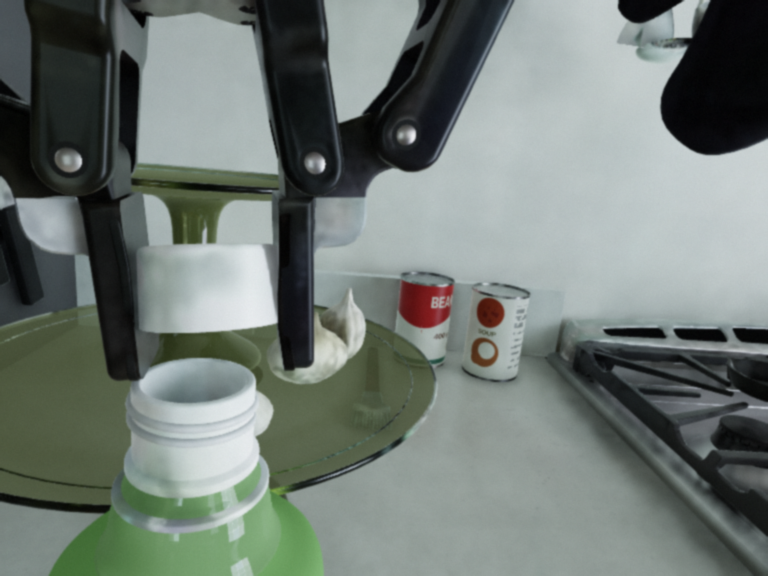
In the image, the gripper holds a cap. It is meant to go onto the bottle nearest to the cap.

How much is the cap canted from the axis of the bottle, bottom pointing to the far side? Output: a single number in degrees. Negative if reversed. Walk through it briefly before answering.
Bottom at (214, 323)
10 mm back along its center line: (212, 277)
If it were straight, that would be at (215, 279)
The difference has a component of 2.3 px to the far side
At about 1.08 px/mm, that's 2.3 / 1.08 = 2.1 mm
Its top leans asin(2.1 / 10) = 12° that way, so its bottom points to the near side
Answer: -12
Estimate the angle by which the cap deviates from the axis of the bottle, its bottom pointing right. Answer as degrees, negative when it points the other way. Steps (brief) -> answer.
Bottom at (214, 323)
10 mm back along its center line: (212, 277)
If it were straight, that would be at (215, 279)
The difference has a component of 2.7 px left
At about 4.85 px/mm, that's 2.7 / 4.85 = 0.6 mm
Its top leans asin(0.6 / 10) = 3° that way, so its bottom points right
Answer: 3
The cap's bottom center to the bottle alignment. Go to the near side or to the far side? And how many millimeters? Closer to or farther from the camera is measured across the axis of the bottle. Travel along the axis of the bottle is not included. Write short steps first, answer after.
Bottom at (214, 323), bottle at (195, 378)
Gap along the axis ≈ 12.2 mm
Pushed straight on, it lands at (213, 374)
Its miss has a component of 3.4 px to the far side
Scale that way ≈ 1.85 px/mm
Offset = 3.4 / 1.85 = 1.8 mm
Answer: 1.8 mm to the near side
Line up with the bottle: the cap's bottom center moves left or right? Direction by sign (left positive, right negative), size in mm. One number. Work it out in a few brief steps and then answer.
Bottom at (214, 323), bottle at (195, 378)
Gap along the axis ≈ 12.2 mm
Pushed straight on, it lands at (213, 374)
Its miss has a component of 18.1 px right
Scale that way ≈ 4.76 px/mm
Offset = 18.1 / 4.76 = 3.8 mm
Answer: 3.8
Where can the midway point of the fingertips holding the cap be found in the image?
(218, 357)
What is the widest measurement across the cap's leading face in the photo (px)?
144
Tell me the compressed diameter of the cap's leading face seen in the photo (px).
15
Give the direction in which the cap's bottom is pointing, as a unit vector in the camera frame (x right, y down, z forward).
[0.03, 1.00, 0.06]
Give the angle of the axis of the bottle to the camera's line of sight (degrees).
66
